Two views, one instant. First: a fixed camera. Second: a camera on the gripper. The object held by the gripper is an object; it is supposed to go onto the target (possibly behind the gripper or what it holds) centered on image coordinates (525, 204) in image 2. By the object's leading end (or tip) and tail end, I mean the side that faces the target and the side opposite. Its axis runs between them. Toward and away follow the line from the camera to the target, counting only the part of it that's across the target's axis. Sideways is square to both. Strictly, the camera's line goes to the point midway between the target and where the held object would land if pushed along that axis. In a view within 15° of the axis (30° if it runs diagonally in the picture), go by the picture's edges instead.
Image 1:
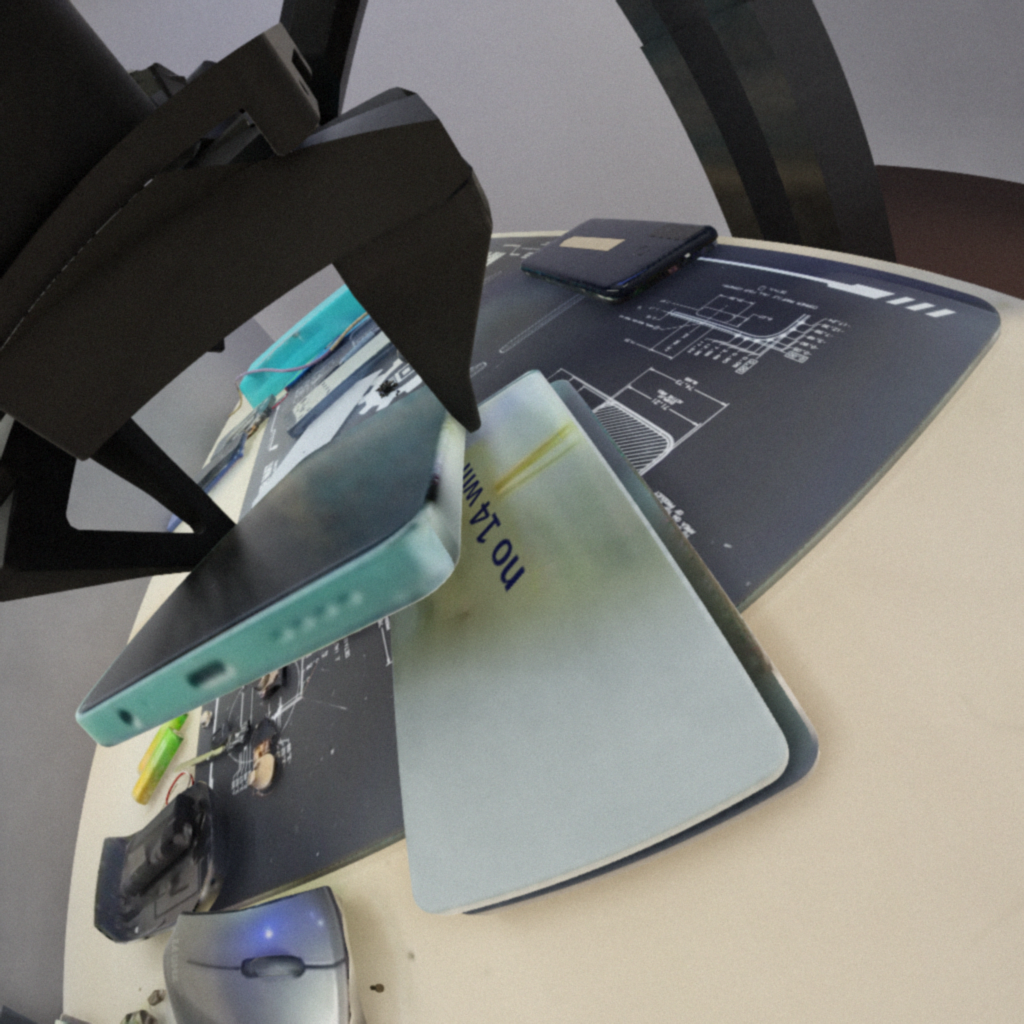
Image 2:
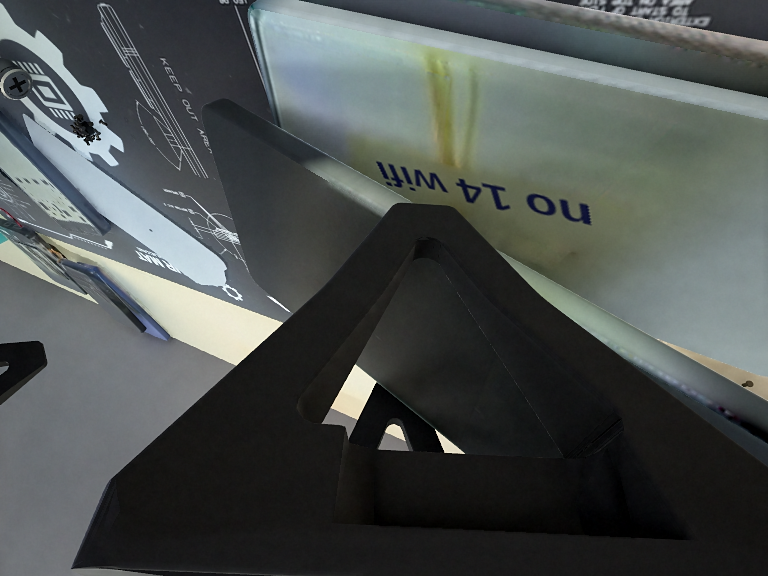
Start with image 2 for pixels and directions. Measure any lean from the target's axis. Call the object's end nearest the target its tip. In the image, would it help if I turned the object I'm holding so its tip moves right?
No
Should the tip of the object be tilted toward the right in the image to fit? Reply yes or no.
no
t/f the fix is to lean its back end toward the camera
false
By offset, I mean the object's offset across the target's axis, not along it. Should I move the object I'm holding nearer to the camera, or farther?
I should move it nearer.
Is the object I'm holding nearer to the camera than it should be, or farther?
It's farther than it should be.
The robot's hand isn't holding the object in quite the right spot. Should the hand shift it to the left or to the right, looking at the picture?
It should shift it to the right.
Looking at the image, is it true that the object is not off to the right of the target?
Yes
